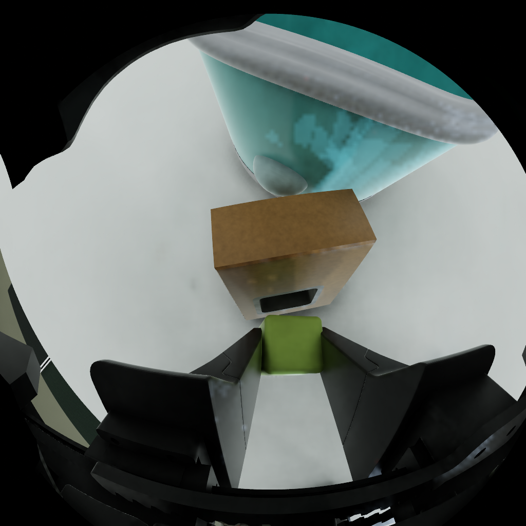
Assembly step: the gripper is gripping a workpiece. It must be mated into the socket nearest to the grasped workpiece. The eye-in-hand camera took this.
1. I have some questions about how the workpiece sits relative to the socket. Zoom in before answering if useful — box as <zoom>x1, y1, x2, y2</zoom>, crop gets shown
<zoom>210, 260, 350, 400</zoom>
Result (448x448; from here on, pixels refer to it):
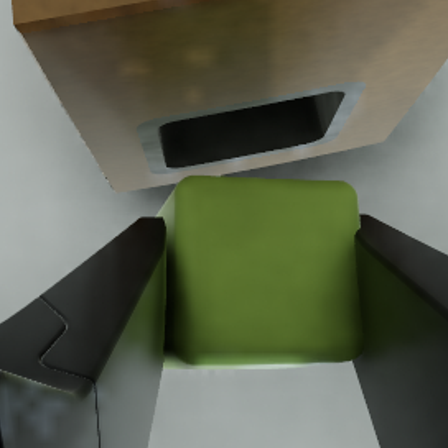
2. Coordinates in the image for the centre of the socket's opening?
(248, 134)
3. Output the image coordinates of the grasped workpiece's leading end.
(248, 197)
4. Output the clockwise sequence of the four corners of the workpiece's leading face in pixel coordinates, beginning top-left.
(180, 169), (359, 176), (301, 218), (152, 213)
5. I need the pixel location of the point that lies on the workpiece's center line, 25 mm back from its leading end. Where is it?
(251, 359)
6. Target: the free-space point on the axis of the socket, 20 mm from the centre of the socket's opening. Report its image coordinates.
(274, 257)
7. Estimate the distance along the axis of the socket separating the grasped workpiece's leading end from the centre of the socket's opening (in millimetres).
10.0 mm
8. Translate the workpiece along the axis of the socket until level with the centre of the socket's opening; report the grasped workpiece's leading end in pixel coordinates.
(235, 136)
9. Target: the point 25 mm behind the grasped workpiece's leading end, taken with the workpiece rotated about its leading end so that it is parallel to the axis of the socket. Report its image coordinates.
(280, 356)
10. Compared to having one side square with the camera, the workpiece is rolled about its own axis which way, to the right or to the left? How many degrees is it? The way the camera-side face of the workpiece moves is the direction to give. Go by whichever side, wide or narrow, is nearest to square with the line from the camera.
right, 16°
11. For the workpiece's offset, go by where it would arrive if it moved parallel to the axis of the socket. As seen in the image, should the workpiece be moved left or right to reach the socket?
Right
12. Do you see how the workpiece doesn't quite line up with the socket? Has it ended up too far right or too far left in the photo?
It's ended up too far left.
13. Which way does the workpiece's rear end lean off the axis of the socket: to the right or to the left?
left
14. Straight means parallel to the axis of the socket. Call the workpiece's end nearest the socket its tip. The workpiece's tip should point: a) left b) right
a
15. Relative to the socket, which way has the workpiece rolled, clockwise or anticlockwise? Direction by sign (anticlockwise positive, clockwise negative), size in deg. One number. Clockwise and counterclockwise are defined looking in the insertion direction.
-13
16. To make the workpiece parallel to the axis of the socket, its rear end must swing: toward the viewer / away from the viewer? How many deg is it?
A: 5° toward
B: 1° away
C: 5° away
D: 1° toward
C
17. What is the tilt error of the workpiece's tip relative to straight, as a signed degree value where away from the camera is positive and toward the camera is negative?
+5°
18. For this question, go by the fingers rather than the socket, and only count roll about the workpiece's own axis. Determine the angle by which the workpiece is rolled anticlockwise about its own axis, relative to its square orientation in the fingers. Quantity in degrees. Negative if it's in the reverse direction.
-11
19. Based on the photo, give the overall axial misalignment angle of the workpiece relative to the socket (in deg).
11°
